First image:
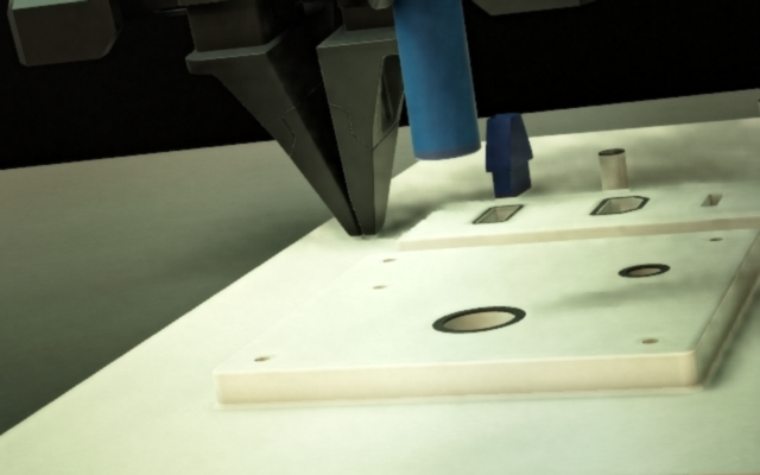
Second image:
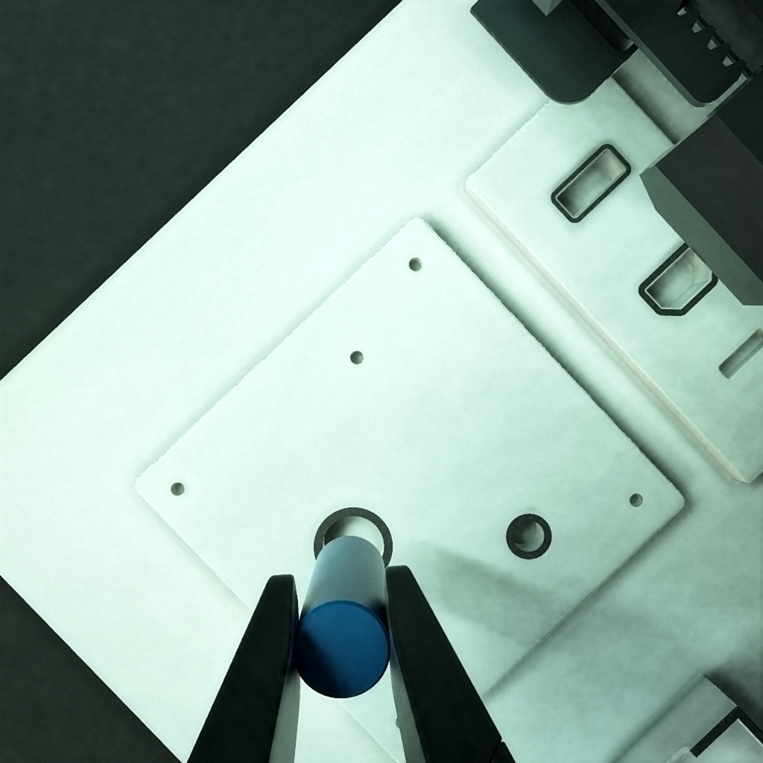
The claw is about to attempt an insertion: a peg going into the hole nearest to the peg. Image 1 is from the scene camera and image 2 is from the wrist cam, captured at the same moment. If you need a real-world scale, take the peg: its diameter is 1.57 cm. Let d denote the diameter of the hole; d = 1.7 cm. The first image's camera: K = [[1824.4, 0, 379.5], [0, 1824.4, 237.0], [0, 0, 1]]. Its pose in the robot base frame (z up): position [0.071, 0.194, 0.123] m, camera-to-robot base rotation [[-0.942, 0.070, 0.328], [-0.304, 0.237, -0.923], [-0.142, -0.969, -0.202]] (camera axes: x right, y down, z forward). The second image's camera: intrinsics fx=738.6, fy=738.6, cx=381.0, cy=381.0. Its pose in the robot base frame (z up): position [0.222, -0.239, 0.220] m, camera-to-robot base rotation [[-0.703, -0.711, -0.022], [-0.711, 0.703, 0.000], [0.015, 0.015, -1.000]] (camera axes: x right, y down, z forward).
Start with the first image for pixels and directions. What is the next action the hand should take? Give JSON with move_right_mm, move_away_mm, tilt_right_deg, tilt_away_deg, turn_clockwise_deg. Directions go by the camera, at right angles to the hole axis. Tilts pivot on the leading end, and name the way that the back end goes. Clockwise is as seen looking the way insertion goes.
{"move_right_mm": 1.9, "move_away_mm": -3.7, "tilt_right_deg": 0, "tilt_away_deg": 0, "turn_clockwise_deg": 0}

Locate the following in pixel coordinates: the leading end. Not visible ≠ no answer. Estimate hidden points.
[448, 154]

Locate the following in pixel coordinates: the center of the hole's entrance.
[478, 319]

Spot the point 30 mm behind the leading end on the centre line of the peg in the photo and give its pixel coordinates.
[429, 25]

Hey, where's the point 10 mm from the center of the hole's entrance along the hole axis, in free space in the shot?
[473, 278]

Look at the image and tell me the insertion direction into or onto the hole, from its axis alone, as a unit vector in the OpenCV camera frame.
[0.14, 0.97, 0.20]

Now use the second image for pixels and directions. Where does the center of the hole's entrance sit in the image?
[353, 546]

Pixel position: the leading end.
[349, 570]

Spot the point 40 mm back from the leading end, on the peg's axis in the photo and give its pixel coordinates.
[343, 631]

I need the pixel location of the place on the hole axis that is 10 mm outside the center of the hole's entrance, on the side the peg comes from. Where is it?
[352, 555]

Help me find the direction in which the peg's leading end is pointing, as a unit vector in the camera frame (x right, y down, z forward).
[-0.02, -0.01, 1.00]

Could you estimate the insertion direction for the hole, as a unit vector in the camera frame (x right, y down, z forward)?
[-0.02, -0.02, 1.00]

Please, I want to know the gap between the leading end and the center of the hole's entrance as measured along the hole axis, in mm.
39 mm

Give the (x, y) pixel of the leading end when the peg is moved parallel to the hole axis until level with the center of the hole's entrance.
[353, 532]

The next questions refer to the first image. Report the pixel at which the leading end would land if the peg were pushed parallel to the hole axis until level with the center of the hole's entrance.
[470, 316]
